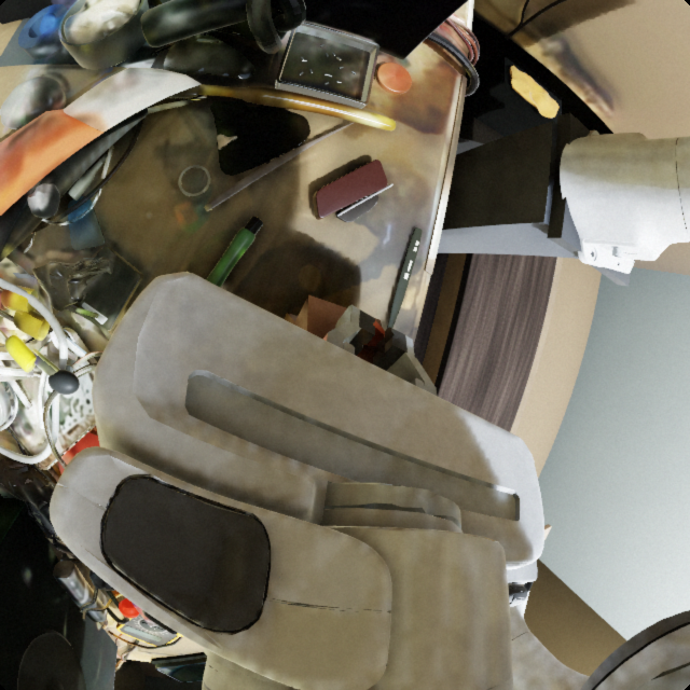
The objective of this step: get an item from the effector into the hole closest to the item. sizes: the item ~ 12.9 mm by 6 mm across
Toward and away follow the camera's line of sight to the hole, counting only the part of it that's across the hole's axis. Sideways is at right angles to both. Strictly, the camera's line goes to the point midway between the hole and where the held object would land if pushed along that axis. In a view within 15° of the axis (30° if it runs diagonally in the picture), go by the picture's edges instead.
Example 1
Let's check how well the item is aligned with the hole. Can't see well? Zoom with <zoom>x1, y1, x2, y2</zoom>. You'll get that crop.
<zoom>310, 300, 420, 410</zoom>
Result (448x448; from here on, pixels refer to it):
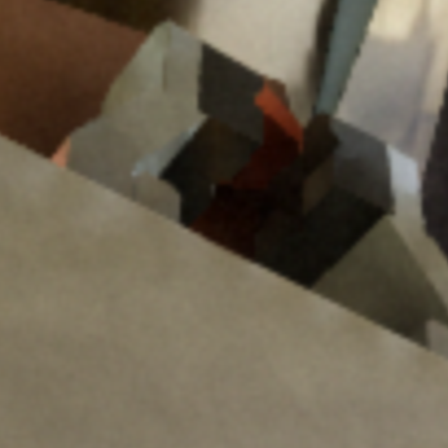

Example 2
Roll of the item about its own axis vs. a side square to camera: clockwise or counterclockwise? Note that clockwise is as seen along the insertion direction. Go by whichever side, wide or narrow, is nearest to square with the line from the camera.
Counterclockwise

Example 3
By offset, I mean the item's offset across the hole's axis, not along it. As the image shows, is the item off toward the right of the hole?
No

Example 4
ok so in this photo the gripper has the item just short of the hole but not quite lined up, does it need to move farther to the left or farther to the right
farther to the right

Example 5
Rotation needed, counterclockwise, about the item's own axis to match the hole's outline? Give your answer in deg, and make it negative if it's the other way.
+9.2

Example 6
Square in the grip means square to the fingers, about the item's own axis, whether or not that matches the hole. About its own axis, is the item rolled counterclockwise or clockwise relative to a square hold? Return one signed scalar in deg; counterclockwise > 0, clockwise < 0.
-0.7

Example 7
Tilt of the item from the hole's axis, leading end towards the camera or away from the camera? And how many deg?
0.4 degrees away

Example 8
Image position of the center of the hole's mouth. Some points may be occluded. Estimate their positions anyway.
[243, 210]

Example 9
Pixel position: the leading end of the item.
[226, 165]

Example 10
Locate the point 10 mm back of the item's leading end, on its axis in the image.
[264, 117]

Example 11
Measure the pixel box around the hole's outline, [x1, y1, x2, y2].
[193, 177, 293, 243]

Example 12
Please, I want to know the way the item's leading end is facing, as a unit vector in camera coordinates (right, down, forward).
[-0.46, 0.63, 0.62]

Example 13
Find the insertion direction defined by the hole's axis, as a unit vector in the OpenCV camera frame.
[-0.44, 0.65, 0.61]

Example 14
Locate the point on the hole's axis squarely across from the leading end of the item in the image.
[254, 196]

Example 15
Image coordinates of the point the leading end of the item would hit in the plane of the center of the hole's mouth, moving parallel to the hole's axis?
[216, 179]

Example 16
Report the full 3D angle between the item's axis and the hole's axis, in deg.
1.7
